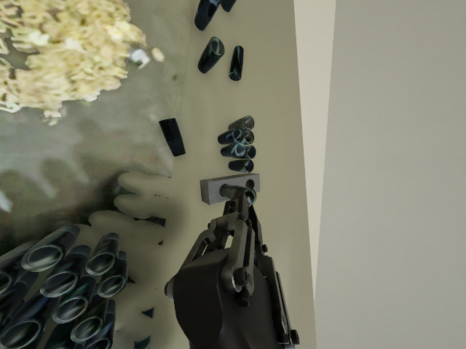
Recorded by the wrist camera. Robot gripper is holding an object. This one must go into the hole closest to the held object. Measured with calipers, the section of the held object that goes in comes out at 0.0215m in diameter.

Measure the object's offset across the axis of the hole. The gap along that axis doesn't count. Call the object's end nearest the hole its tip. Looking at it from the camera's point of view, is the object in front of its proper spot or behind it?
front
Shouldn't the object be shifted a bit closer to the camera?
No
